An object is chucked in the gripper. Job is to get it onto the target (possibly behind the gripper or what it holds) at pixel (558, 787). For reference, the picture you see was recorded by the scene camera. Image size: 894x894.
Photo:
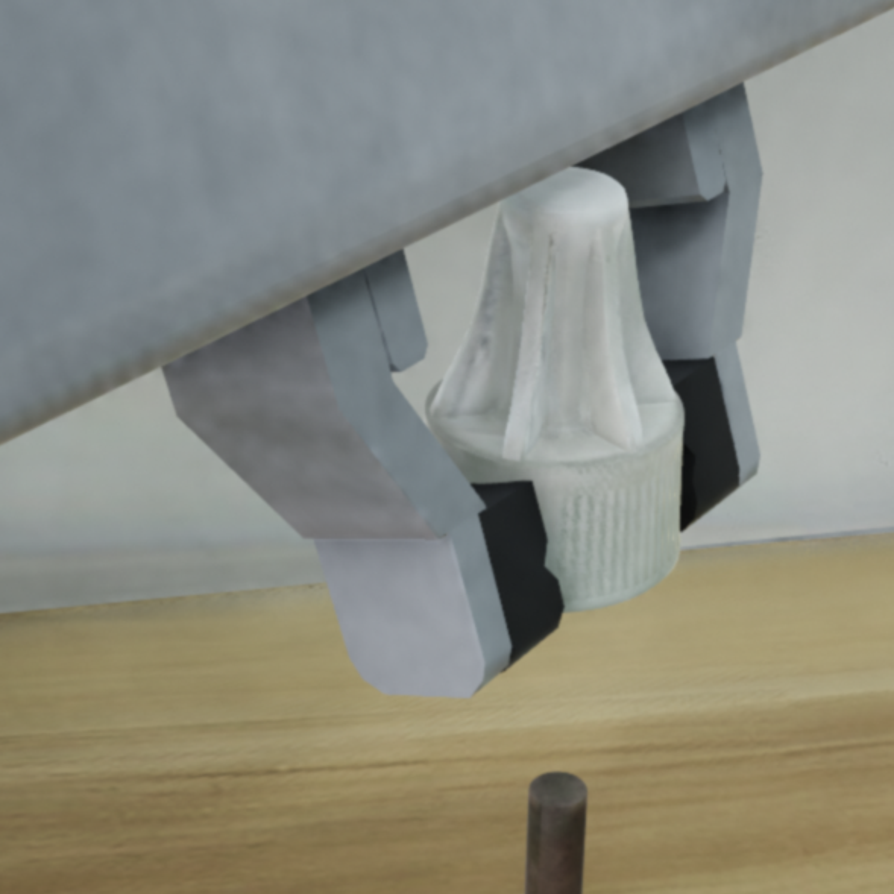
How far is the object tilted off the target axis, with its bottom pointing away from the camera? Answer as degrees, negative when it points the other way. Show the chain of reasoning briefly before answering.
Bottom at (549, 546)
30 mm back along its center line: (558, 295)
If it were straight, that would be at (559, 296)
The difference has a component of 1.0 px away from the camera
At about 3.96 px/mm, that's 1.0 / 3.96 = 0.3 mm
Its top leans asin(0.3 / 30) = 1° that way, so its bottom points towards the camera
So: -1

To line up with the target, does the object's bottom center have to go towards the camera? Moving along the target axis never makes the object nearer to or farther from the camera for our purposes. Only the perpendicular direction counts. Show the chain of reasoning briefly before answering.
Bottom at (549, 546), target at (558, 787)
Gap along the axis ≈ 31.2 mm
Pushed straight on, it lands at (539, 776)
Its miss has a component of 10.8 px away from the camera
Scale that way ≈ 5.19 px/mm
Offset = 10.8 / 5.19 = 2.1 mm
So: Yes

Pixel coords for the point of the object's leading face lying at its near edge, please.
(545, 615)

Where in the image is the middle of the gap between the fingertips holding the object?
(579, 592)

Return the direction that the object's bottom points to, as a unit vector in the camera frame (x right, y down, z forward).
[-0.06, 0.88, 0.48]

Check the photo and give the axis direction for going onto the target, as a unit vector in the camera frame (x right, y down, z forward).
[-0.06, 0.87, 0.48]
